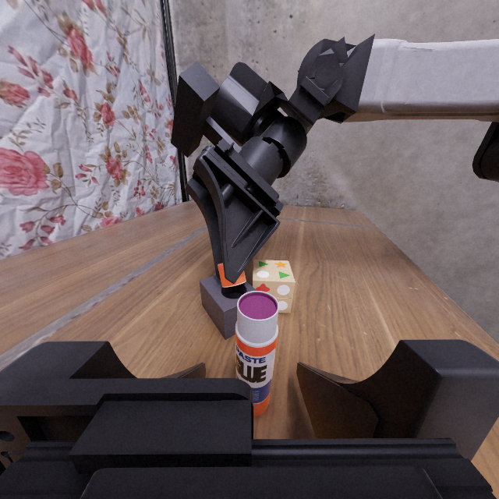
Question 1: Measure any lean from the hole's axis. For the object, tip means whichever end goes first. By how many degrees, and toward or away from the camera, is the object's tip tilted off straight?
26.7 degrees, toward the camera.
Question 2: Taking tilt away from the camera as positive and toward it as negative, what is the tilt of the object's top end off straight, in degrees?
+26.7°
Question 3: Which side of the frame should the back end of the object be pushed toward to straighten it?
Right
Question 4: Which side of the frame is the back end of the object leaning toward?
Left
